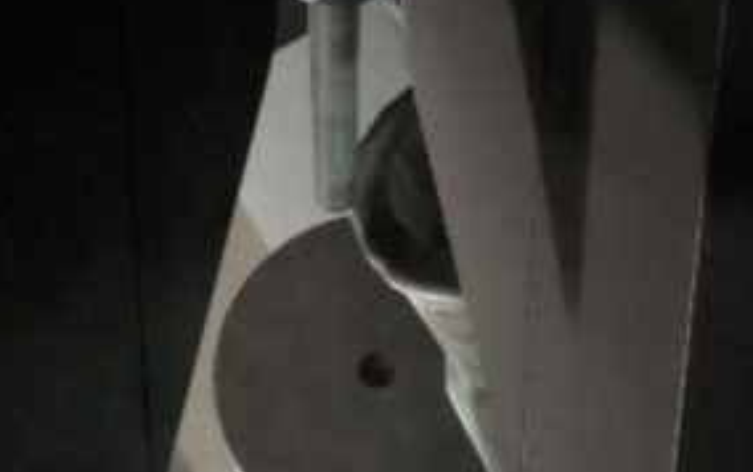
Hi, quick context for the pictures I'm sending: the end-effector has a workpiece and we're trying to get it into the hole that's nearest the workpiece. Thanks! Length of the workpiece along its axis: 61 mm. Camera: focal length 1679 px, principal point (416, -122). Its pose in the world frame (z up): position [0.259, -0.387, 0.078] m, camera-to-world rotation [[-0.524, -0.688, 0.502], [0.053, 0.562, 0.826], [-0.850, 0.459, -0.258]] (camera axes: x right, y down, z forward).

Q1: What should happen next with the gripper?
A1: Tilt the workpiece's rear end 3 deg left, pivoting on its leading end. Move the workpiece 1.7 mm right. Then slide it straight in.
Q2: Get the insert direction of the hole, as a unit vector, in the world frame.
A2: [0.07, 1.00, 0.00]
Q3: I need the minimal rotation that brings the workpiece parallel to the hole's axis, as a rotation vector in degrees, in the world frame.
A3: [-3, 0, 1]
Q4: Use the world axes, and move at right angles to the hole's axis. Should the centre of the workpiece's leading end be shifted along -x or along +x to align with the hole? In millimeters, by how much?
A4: -x, 0.7 mm
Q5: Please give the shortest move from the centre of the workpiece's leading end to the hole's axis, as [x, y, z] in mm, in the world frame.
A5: [-0.7, 0.0, -1.6]
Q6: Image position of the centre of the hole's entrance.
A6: (376, 370)
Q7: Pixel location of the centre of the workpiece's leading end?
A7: (335, 195)
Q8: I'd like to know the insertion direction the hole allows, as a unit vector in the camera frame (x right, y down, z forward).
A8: [0.02, 0.51, 0.86]
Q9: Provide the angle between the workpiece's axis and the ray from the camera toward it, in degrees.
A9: 20 deg
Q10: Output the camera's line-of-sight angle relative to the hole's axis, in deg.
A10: 15 deg
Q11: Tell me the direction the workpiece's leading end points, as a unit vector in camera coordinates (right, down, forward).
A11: [-0.04, 0.52, 0.86]
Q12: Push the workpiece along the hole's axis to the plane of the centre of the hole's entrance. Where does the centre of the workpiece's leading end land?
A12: (364, 372)
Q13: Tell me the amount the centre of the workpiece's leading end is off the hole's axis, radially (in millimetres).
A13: 1.7 mm
